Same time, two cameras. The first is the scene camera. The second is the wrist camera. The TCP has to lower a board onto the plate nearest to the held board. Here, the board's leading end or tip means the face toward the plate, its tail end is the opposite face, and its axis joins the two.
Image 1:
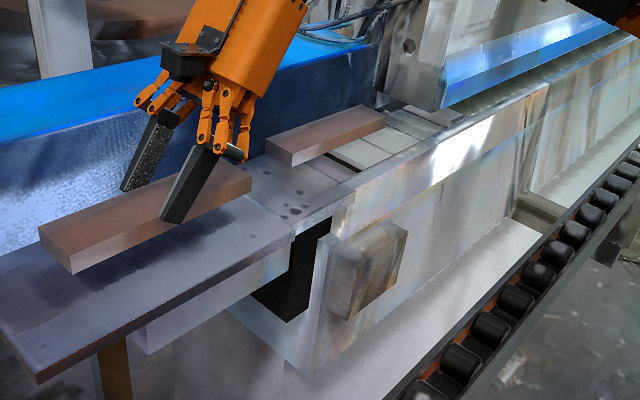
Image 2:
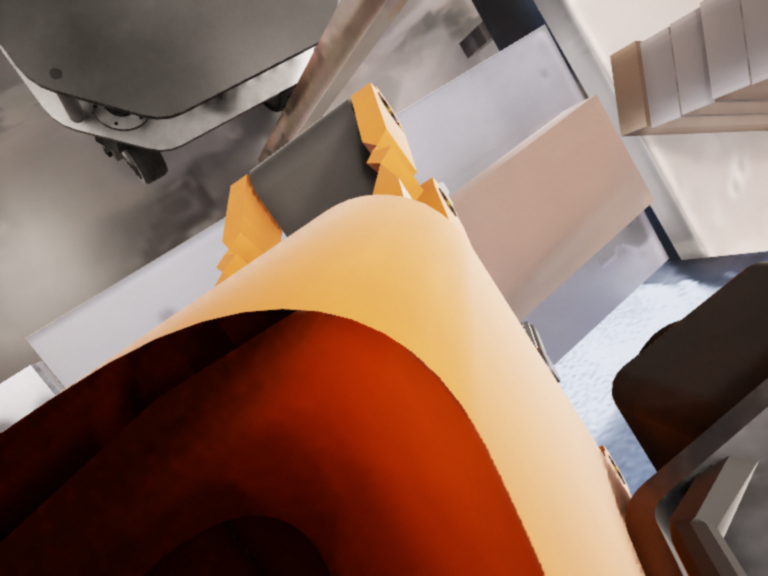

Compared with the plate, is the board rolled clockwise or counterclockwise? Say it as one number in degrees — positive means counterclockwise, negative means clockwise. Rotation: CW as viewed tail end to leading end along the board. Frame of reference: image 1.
1

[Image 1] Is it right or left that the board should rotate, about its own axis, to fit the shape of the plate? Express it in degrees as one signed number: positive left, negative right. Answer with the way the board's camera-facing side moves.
1

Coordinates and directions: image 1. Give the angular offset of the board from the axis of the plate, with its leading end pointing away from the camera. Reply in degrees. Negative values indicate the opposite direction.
0

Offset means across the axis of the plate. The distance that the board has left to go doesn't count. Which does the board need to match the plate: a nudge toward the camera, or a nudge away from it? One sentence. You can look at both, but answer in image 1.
It needs a nudge toward the camera.

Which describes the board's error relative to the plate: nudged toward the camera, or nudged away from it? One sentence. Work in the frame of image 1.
It's nudged away from the camera.

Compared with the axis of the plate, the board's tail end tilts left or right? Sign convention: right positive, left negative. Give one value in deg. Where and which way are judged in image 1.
0
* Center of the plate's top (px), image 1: (142, 249)
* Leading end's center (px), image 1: (156, 215)
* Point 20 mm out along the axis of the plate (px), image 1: (141, 231)
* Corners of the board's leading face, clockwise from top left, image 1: (40, 245), (219, 171), (251, 191), (72, 274)
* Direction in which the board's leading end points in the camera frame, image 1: [-0.12, 0.83, 0.54]
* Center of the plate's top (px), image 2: (423, 288)
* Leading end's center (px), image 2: (431, 290)
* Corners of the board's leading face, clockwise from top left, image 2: (165, 406), (563, 111), (618, 208), (260, 523)
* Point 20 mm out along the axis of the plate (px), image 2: (446, 286)
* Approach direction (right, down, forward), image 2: [-0.36, 0.04, 0.93]
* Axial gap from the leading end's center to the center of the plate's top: 34.3 mm
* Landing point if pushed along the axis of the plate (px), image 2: (393, 293)
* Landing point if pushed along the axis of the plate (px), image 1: (159, 247)
